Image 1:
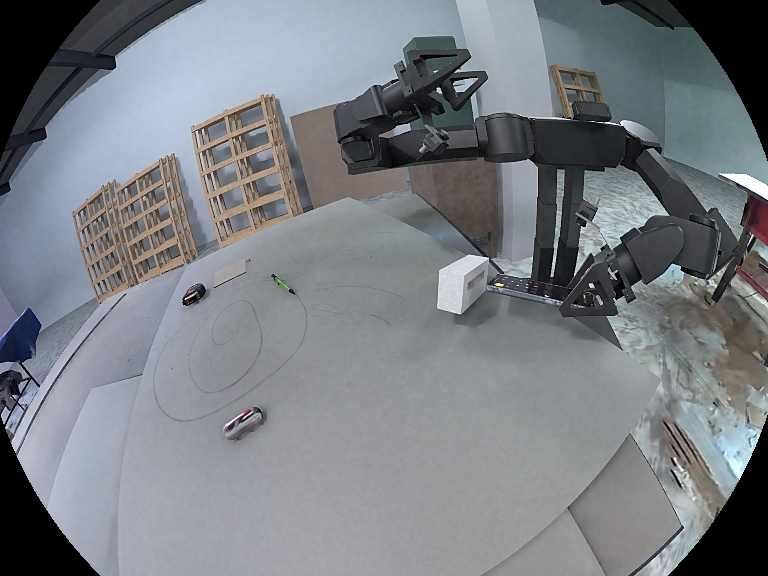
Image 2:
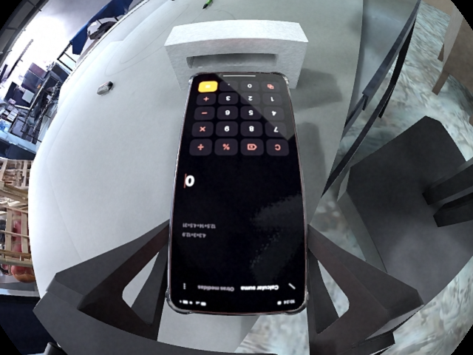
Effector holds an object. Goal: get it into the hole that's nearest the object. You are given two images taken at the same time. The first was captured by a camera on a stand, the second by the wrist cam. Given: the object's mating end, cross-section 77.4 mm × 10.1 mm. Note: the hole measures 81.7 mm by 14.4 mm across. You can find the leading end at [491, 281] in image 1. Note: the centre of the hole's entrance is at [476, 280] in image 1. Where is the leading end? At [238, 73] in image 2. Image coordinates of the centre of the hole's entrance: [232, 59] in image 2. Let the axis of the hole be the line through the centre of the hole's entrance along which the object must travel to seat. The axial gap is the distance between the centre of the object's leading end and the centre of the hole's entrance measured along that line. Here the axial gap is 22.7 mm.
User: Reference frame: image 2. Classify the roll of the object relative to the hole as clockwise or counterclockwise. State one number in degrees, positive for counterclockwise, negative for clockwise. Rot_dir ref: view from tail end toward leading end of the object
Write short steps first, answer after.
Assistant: Across its leading end, its midline runs from [197, 75] to [280, 75]
Matched to the hole, that would run from [197, 76] to [280, 74]
So it's rolled about 1° clockwise
=> -1
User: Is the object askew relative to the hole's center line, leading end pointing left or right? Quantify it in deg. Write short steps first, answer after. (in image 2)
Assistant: Leading end at [238, 73]
50 mm back along its center line: [238, 123]
If it were straight, that would be at [238, 123]
The difference has a component of 0.3 px left
At about 1.54 px/mm, that's 0.3 / 1.54 = 0.2 mm
Its tail end leans asin(0.2 / 50) = 0° that way
=> 0°
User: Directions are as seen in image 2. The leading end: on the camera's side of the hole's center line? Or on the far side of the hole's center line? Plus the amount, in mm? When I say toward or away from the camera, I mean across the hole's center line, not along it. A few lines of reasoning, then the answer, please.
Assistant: Image 2: leading end at [238, 73], hole at [232, 59]
Image 1: leading end at [491, 281], hole at [476, 280]
Let g be the gap along the axis, d the offset away from image 2's camera, and s the offset to the right in image 2
s ≈ 5.5 mm
In image 2 it looks 11.7 mm out along the axis: 0.58 g + 0.81 d - 0.02 s = 11.7
In image 1 it looks 23.1 mm out along the axis: 0.96 g + 0.08 d + 0.27 s = 23.1
Solving: g = 22.7 mm, d = -1.6 mm
=> 1.6 mm to the camera's side
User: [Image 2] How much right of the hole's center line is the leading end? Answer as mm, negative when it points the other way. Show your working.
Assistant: Leading end at [238, 73], hole at [232, 59]
Gap along the axis ≈ 22.7 mm
Pushed straight in, it lands at [238, 58]
Its miss has a component of 6.3 px right
Scale that way ≈ 1.14 px/mm
Offset = 6.3 / 1.14 = 5.5 mm
=> 5.5
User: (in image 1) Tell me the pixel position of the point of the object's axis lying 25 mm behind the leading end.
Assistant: [506, 284]
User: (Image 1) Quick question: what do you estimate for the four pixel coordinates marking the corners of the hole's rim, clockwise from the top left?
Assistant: [467, 283], [484, 269], [483, 278], [466, 292]
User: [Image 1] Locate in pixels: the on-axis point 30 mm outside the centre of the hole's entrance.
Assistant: [494, 284]
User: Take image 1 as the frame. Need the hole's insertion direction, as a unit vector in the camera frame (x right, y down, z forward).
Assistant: [-0.80, -0.20, 0.57]
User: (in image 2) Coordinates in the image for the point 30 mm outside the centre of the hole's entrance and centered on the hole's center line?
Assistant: [231, 81]
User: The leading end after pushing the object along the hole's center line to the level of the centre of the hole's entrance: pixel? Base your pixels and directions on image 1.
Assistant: [477, 278]
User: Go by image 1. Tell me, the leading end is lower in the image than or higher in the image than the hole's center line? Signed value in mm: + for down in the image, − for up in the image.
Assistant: -3.2
